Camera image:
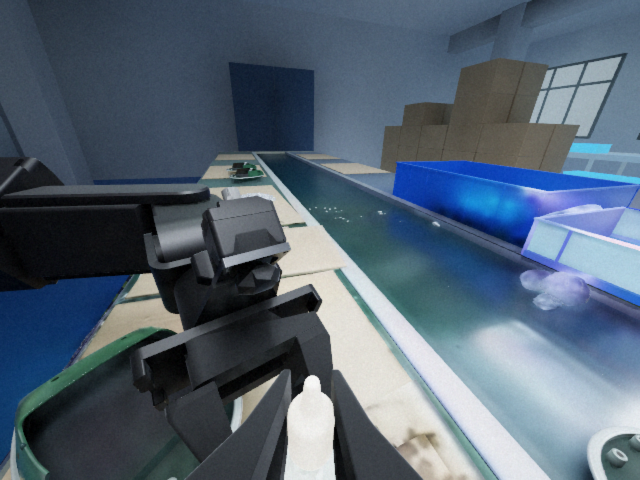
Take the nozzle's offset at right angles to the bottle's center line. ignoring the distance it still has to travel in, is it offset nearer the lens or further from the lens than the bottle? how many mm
further from the lens, 1.7 mm
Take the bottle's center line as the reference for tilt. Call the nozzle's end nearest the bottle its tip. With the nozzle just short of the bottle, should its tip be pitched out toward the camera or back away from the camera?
Out toward the camera
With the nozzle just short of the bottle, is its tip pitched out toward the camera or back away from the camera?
Back away from the camera
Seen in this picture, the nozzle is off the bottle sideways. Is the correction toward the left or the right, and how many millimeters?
Toward the left, 1.8 mm
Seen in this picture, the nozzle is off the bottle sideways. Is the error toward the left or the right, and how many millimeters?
Toward the right, 1.8 mm
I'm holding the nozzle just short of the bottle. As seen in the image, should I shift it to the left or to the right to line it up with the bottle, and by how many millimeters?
To the left, 1.8 mm
